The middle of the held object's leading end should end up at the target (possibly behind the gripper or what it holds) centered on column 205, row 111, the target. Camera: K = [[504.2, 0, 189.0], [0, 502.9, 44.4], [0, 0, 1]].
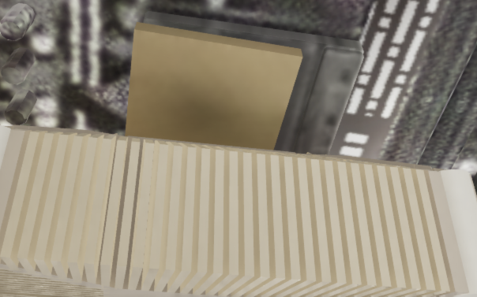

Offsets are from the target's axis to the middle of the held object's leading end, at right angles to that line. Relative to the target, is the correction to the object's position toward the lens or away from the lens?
Away from the lens
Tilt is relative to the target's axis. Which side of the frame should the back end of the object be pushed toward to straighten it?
Left
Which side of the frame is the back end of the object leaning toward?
Right
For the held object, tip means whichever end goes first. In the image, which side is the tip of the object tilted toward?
Left
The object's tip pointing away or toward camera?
toward
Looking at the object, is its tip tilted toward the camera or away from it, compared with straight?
toward
